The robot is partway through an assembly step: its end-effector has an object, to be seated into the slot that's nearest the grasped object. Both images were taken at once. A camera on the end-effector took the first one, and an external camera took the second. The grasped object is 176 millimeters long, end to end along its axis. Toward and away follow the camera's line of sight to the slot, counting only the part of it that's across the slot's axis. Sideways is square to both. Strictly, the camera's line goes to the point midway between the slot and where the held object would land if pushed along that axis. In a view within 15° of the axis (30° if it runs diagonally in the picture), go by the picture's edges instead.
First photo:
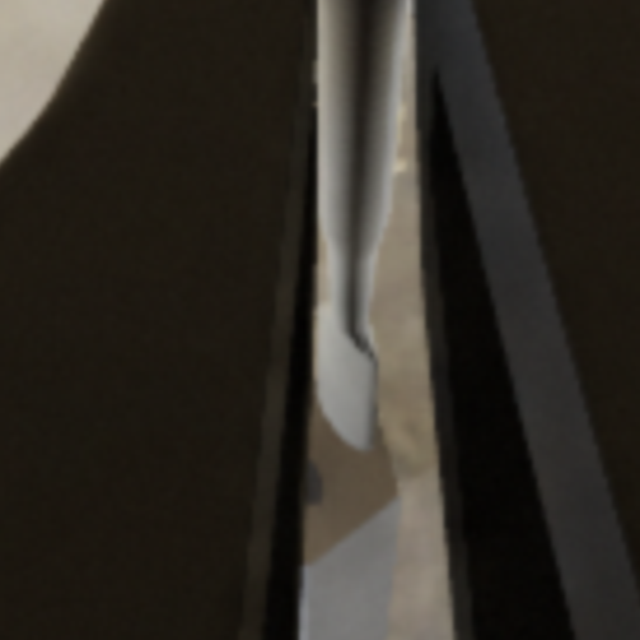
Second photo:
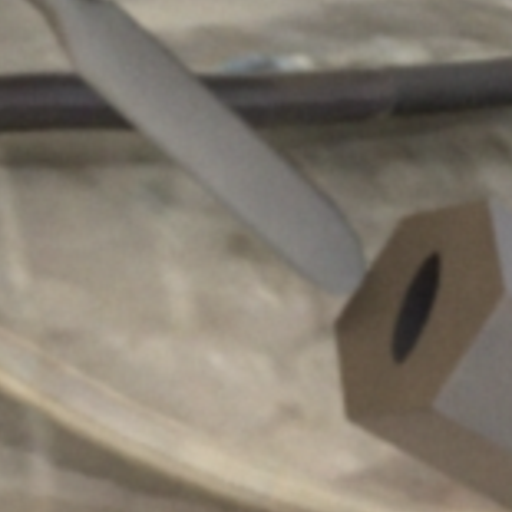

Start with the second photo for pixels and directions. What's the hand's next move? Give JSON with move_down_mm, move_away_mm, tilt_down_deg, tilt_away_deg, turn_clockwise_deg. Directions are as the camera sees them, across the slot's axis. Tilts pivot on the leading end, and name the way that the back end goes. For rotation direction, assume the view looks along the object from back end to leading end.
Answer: {"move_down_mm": -0.3, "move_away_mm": -4.7, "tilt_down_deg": 9, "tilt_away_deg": 4, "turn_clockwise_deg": 0}
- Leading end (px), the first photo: [343, 434]
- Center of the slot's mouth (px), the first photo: [284, 463]
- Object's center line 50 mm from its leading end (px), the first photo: [352, 232]
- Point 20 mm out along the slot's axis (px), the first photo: [286, 355]
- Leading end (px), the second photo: [360, 279]
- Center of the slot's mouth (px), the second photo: [416, 307]
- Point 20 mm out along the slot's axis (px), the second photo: [201, 179]
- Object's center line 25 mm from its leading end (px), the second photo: [131, 69]
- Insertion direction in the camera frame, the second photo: [0.72, 0.40, 0.57]
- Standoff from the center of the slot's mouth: 2 mm
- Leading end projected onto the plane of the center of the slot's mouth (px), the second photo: [383, 292]
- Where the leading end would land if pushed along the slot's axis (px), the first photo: [342, 446]
